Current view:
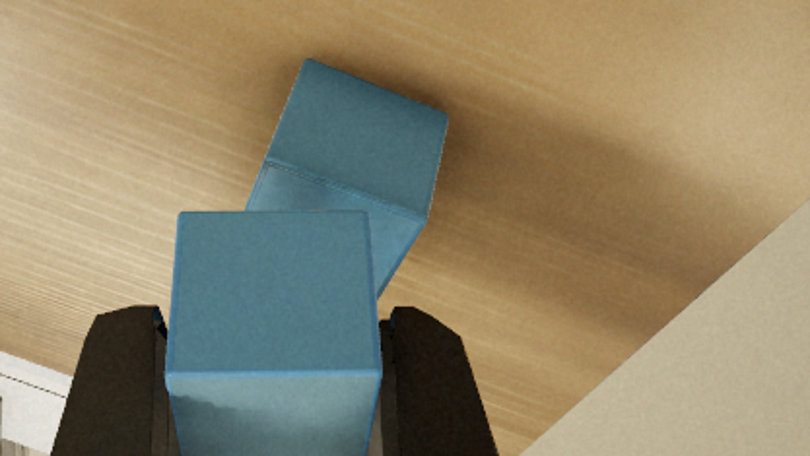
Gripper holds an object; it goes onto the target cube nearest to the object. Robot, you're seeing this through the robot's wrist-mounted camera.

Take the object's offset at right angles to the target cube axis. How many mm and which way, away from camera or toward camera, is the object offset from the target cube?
8 mm toward the camera.
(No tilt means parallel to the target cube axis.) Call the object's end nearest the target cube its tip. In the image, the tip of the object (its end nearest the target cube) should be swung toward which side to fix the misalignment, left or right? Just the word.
right
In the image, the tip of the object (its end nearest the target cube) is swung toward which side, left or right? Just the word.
left
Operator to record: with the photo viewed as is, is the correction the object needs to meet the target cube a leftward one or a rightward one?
Rightward
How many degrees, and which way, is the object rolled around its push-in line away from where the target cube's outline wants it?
15° counterclockwise.
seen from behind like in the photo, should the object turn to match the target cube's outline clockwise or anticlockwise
clockwise
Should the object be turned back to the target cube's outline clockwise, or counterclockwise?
clockwise
